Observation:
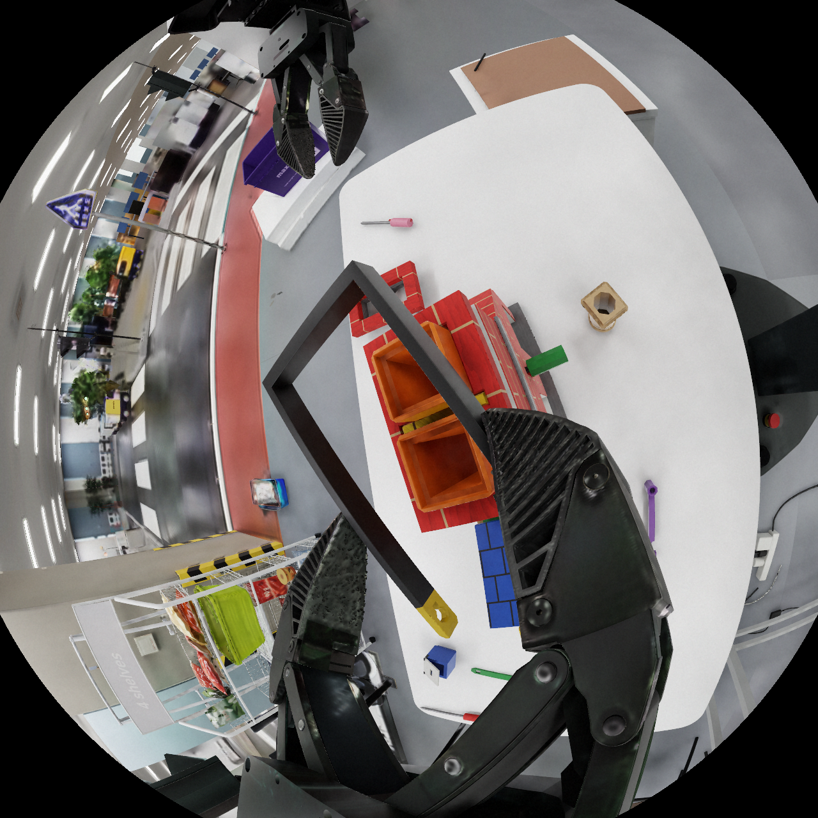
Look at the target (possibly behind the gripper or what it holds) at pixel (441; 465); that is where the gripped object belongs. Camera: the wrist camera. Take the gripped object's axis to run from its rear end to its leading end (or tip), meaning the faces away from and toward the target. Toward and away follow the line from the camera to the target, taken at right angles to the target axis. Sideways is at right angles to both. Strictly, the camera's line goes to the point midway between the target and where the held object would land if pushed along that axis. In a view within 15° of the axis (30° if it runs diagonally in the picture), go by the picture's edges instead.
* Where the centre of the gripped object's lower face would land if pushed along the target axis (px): (445, 462)

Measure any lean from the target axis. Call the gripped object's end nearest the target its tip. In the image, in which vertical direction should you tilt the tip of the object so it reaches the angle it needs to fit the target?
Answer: Down

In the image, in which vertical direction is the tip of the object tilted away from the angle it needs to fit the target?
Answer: Up
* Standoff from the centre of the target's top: 26 mm

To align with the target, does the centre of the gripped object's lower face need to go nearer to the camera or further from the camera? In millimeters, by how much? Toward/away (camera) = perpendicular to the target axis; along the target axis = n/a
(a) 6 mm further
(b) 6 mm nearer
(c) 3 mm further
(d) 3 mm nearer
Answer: c

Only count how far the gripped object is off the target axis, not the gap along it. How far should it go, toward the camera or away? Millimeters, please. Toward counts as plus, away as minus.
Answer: -3 mm
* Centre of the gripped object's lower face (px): (419, 471)

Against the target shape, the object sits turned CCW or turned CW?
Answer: CCW

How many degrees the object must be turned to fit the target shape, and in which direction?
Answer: 13.5° clockwise
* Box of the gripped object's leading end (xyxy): [282, 266, 594, 622]
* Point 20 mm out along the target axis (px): (421, 472)
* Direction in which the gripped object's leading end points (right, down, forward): [0.46, -0.19, 0.87]
